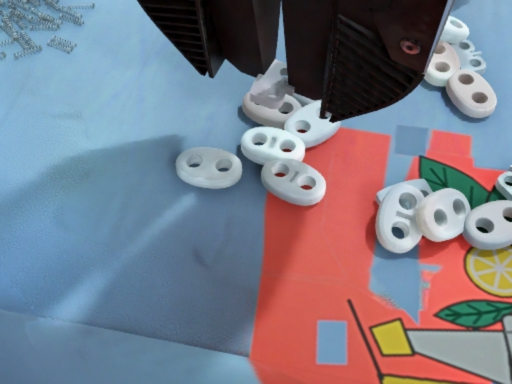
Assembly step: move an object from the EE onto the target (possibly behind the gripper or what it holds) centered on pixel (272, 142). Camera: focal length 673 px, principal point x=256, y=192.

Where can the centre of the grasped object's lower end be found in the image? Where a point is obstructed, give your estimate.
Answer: x=275, y=88
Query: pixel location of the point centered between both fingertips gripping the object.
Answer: x=282, y=73
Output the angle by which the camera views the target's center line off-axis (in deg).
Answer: 41 degrees
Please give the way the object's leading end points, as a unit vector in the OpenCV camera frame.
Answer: [-0.08, 0.60, 0.79]
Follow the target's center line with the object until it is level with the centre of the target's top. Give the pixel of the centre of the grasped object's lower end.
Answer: x=274, y=142
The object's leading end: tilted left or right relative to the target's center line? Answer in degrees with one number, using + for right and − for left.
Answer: -5
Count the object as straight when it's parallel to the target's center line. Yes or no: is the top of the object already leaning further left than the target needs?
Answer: no
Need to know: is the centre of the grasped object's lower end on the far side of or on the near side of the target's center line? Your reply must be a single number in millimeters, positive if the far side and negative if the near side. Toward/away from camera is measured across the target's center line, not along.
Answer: 0.1
